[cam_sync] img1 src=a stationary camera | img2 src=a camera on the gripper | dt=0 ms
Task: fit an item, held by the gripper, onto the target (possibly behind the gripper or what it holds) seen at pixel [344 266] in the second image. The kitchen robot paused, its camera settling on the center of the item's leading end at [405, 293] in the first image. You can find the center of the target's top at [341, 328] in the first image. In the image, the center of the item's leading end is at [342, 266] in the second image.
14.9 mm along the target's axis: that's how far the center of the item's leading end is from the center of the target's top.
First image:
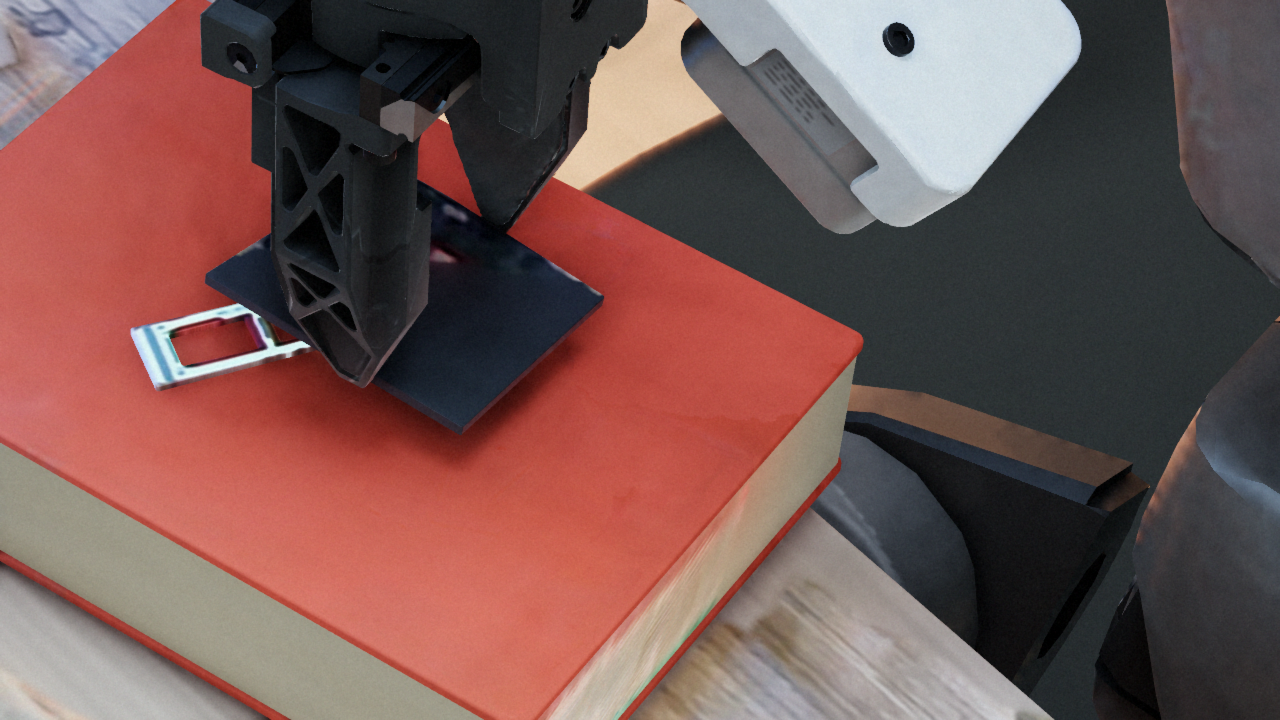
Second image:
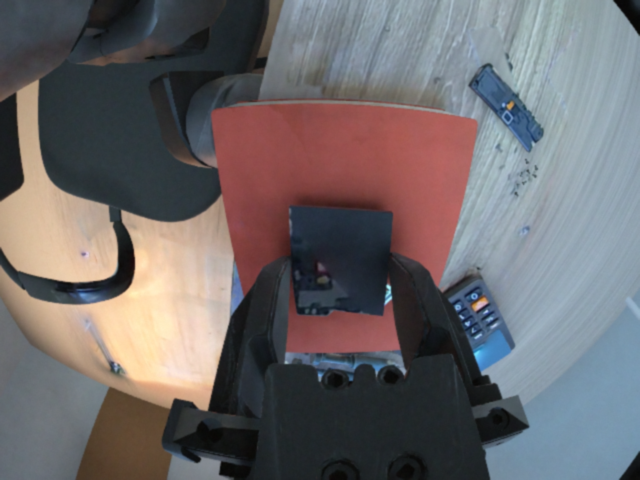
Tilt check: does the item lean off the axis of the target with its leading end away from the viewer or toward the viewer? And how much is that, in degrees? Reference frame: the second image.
away, 6.5°
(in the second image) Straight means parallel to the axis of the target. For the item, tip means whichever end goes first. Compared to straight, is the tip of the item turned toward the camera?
No
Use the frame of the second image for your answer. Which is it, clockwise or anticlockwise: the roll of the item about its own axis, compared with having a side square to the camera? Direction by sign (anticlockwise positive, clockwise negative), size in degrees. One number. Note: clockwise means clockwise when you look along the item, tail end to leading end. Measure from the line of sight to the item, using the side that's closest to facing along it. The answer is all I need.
-10.1
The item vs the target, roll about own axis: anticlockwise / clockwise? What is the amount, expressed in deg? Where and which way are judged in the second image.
clockwise, 0.8°
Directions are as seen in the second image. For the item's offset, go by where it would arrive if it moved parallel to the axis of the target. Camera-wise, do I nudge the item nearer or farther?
farther
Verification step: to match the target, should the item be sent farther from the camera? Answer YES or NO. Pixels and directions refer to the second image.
YES
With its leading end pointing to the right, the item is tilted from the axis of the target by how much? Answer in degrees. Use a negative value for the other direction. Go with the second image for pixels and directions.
-1.0
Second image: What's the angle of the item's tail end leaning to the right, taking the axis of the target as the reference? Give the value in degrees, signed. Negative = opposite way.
1.0
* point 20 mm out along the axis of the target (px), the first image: [343, 254]
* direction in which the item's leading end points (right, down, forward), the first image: [-0.17, 0.62, 0.77]
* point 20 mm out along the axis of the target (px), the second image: [347, 292]
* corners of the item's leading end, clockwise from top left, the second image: [289, 204], [398, 206], [381, 313], [294, 313]
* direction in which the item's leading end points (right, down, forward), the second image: [-0.01, -0.44, 0.90]
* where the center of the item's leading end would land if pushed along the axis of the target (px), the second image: [339, 247]
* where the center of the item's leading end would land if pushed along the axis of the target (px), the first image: [402, 347]
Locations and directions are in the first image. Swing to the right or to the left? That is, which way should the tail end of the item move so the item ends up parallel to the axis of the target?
left
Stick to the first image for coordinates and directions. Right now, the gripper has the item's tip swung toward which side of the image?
Left
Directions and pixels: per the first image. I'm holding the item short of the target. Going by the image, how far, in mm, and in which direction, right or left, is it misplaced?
12 mm, right
